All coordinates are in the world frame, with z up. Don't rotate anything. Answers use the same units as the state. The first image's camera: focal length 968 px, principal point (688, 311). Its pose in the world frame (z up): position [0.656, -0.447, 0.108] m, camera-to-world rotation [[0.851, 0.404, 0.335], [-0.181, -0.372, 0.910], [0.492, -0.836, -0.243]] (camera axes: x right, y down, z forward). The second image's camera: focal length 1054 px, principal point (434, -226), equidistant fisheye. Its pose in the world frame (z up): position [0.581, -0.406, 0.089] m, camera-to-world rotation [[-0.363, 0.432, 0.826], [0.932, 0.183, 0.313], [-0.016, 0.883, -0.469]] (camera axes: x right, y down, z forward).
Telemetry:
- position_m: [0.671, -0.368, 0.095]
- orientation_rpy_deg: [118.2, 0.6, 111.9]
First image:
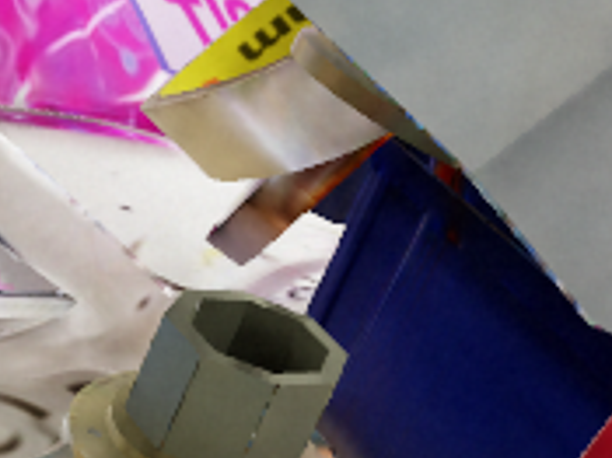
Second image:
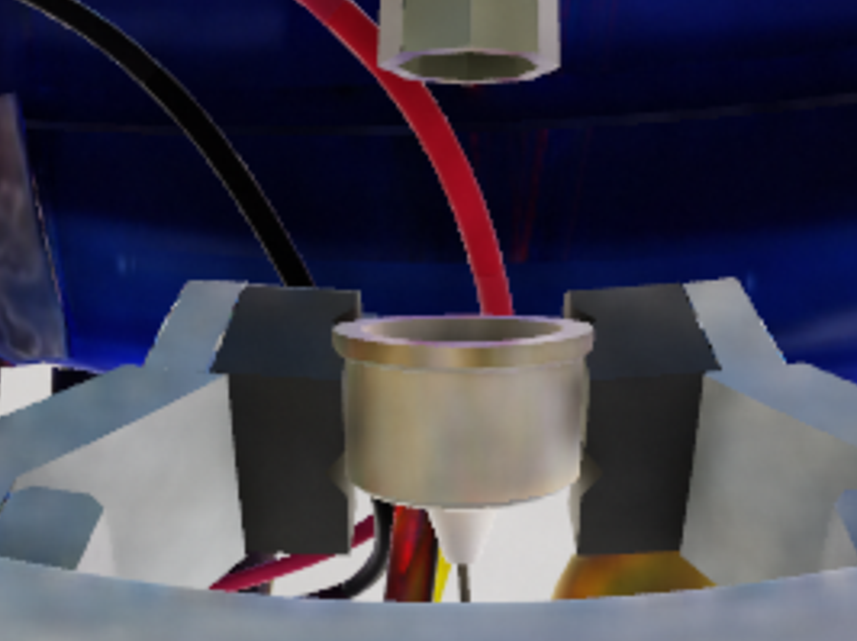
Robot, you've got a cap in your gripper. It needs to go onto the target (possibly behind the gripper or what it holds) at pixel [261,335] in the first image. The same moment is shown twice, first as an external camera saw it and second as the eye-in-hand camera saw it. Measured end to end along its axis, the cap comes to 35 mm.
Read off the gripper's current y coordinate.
-0.368 m
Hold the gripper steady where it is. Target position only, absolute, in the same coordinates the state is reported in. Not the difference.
[0.671, -0.368, 0.095]
